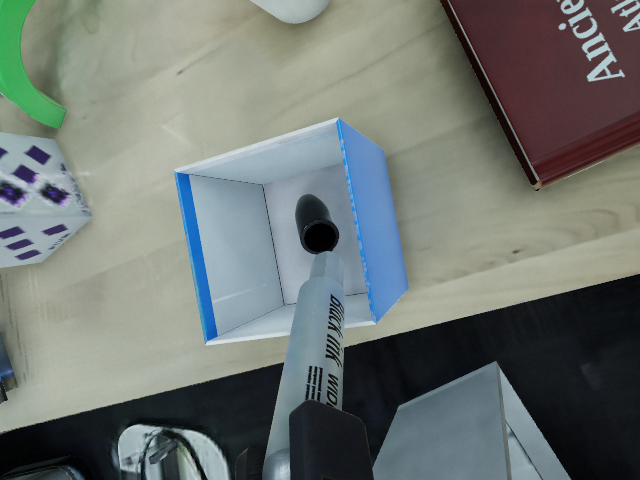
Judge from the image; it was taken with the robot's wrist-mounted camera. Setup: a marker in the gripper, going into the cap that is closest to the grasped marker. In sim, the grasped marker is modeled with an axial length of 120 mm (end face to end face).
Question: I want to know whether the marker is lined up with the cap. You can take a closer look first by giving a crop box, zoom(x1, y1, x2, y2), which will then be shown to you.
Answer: zoom(270, 190, 410, 330)
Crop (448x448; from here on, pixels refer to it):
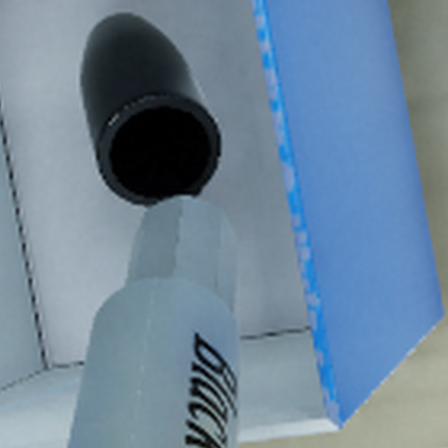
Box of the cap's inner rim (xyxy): [109, 106, 209, 197]
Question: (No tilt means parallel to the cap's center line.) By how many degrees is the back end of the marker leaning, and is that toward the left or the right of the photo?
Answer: 12.7°, toward the left.
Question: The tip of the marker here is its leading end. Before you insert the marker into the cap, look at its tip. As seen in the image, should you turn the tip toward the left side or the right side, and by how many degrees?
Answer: The left side, 12.7 degrees
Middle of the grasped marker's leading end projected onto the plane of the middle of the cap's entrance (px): (158, 161)
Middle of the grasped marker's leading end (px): (185, 239)
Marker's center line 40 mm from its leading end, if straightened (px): (238, 394)
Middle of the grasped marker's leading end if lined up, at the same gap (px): (187, 230)
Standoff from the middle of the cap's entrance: 26.7 mm
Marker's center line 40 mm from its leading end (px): (168, 395)
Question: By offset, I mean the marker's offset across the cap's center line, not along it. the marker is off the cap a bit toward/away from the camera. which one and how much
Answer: away, 1.6 mm
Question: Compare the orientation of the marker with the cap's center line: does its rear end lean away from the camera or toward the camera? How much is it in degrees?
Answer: Toward, 4.2°
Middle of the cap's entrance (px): (160, 152)
